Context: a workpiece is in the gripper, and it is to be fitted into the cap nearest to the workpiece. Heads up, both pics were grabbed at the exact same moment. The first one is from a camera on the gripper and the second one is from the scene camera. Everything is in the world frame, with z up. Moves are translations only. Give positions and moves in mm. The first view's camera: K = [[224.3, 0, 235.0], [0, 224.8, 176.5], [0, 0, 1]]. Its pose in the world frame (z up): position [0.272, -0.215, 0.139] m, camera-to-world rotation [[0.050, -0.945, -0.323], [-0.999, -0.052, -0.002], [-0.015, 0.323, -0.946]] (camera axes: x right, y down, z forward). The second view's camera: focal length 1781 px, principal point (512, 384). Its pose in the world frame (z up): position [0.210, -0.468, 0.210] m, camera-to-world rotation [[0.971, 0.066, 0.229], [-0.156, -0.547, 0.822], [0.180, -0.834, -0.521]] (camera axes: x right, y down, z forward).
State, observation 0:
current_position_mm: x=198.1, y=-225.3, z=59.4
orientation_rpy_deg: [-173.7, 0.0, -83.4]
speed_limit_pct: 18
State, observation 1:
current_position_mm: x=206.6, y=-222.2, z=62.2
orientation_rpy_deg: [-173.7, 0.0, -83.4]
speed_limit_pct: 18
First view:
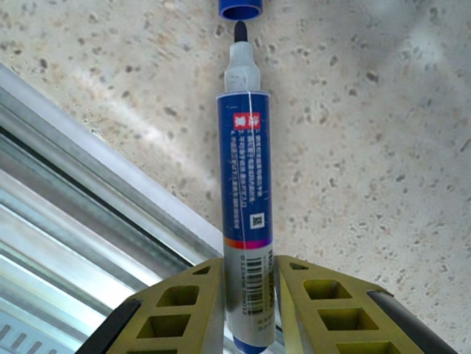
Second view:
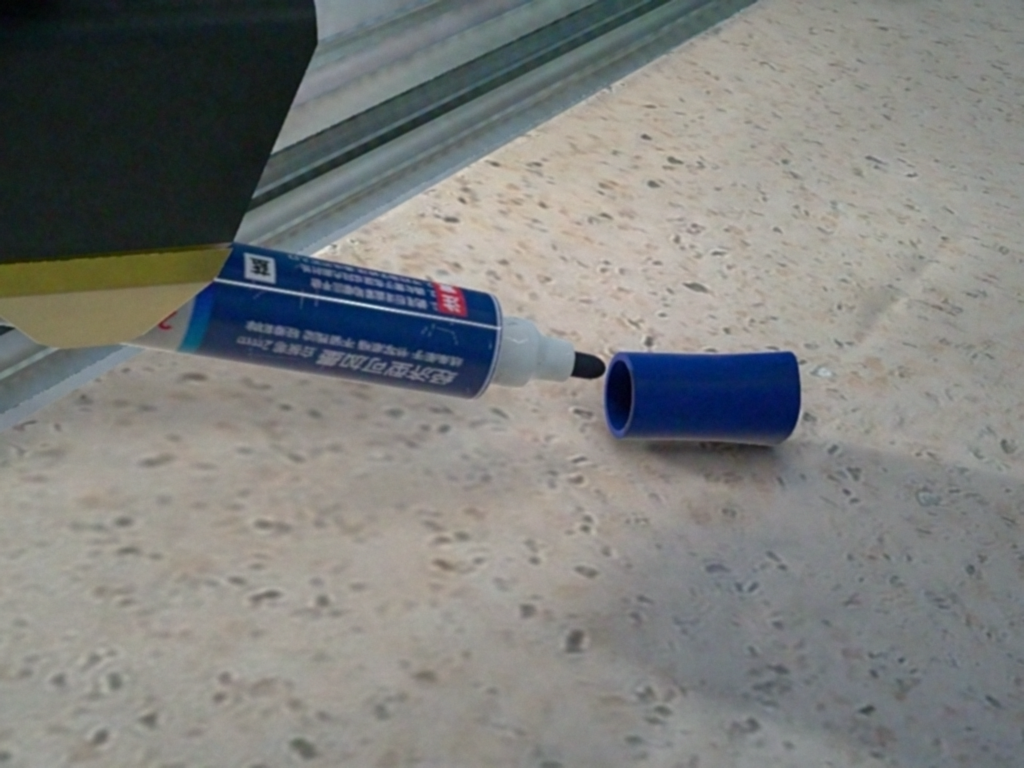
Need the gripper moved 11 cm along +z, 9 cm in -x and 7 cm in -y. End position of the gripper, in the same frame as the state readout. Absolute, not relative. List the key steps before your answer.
Now at x=206.6, y=-222.2, z=62.2
Move by x=-90.0, y=-70.0, z=110.0
x: 206.6 - 90.0 = 116.6
y: -222.2 - 70.0 = -292.2
z: 62.2 + 110.0 = 172.2
Answer: x=116.6, y=-292.2, z=172.2

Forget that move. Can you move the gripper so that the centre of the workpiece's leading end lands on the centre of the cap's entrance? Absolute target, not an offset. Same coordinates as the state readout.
x=210.2, y=-222.2, z=57.1

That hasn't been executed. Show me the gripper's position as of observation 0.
x=198.1, y=-225.3, z=59.4

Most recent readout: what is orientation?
[-173.7, 0.0, -83.4]
